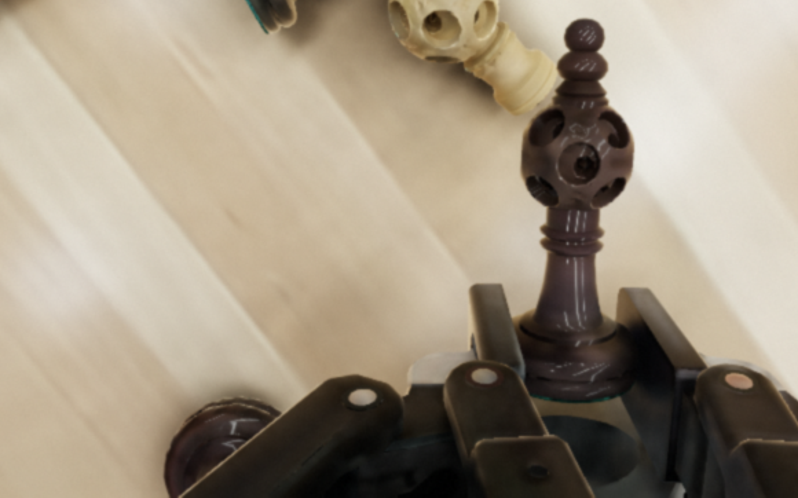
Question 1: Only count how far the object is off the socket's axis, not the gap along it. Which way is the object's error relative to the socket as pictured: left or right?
Right
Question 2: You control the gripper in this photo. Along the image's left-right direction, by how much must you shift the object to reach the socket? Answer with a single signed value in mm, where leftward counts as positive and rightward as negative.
+0.9 mm
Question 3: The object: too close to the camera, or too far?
Too far
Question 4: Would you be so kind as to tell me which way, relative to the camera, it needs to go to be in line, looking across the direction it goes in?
Toward the camera
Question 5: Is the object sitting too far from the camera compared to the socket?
Yes
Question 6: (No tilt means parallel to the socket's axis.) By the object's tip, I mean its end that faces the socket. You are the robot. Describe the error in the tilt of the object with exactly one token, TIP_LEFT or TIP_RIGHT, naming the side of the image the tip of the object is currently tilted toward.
TIP_LEFT
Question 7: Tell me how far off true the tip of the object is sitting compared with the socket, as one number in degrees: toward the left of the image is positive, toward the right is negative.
3°
